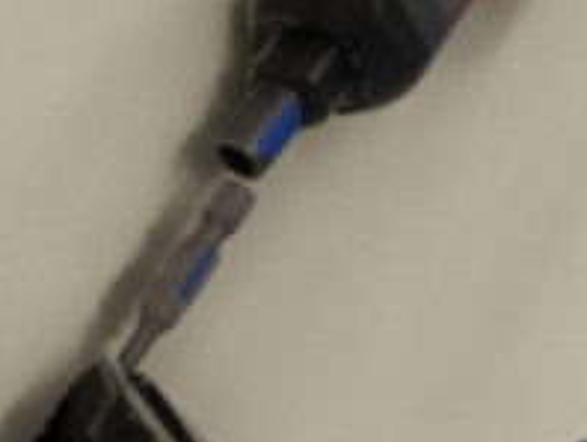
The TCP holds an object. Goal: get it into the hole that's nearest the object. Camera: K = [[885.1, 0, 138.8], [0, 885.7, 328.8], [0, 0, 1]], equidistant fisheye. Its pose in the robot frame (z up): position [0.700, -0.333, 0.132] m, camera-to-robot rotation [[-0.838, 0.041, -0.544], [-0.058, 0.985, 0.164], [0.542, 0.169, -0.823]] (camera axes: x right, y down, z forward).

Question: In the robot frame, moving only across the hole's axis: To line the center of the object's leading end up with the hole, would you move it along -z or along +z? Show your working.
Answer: Move right ≈ -3.5 mm, along [-0.65, 0.56, 0.52]
Move to the far side ≈ 0.7 mm, along [-0.39, 0.34, -0.86]
z: -3.5 × 0.52 + 0.7 × -0.86 = -2.4 mm
=> -z

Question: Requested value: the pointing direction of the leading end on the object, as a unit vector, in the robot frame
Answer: [-0.56, -0.82, 0.04]

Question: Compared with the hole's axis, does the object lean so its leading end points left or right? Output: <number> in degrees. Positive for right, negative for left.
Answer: -4

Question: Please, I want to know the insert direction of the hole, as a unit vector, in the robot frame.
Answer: [-0.66, -0.76, 0.00]

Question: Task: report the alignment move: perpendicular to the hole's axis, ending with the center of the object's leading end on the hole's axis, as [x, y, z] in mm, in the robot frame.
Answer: [2.0, -1.7, -2.4]

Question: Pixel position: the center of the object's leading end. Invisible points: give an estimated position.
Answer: (241, 188)

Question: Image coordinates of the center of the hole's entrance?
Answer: (235, 160)

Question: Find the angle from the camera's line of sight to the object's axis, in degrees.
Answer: 71 deg

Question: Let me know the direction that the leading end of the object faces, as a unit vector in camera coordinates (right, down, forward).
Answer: [0.54, -0.83, 0.14]

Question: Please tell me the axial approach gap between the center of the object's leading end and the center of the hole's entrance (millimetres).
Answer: 3.7 mm

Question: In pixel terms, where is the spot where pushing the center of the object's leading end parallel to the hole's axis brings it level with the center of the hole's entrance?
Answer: (253, 172)

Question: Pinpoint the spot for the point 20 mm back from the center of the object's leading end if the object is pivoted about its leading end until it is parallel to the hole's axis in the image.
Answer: (171, 279)
